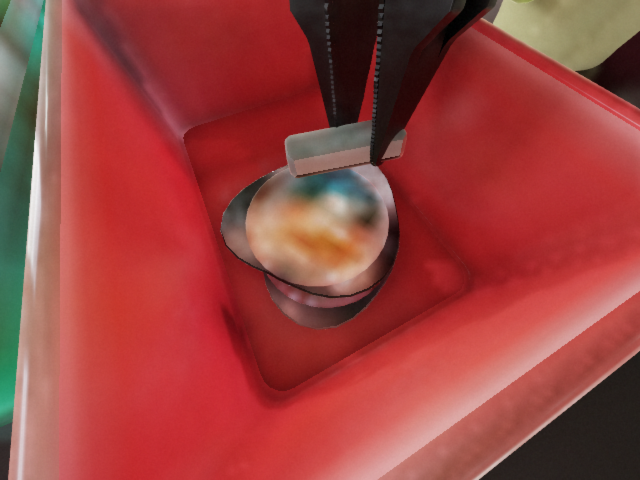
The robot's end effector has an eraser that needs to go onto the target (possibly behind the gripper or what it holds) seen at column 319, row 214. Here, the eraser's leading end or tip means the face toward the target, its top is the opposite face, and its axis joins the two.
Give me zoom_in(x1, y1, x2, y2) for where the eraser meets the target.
zoom_in(230, 90, 460, 320)
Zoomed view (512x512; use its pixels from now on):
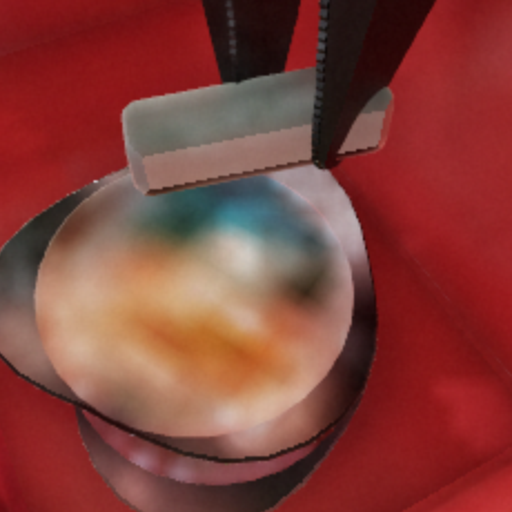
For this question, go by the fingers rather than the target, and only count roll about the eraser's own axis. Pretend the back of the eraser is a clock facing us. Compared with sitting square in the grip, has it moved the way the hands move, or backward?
It has moved the way the hands move, 35.3°.
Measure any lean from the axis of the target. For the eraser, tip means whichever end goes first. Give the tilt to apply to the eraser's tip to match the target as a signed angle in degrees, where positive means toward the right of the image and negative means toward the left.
-6.3°
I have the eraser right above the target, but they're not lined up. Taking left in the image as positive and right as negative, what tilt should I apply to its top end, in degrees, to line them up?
-6.3°
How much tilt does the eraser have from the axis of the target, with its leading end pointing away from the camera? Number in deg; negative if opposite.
-12.3
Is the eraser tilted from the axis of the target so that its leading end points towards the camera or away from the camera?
towards
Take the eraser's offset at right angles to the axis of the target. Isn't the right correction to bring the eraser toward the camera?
Yes
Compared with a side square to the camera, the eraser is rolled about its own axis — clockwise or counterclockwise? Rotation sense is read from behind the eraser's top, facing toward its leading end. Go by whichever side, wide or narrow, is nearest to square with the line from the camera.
counterclockwise
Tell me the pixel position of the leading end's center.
[253, 155]
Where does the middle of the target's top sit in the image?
[199, 276]
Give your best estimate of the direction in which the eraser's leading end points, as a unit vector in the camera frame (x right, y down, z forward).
[0.11, 0.60, 0.79]
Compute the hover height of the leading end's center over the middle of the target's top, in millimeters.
14.9
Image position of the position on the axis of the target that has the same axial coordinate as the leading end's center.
[197, 219]
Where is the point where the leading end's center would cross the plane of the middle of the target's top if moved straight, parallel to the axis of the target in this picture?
[246, 219]
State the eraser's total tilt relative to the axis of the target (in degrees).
13.8
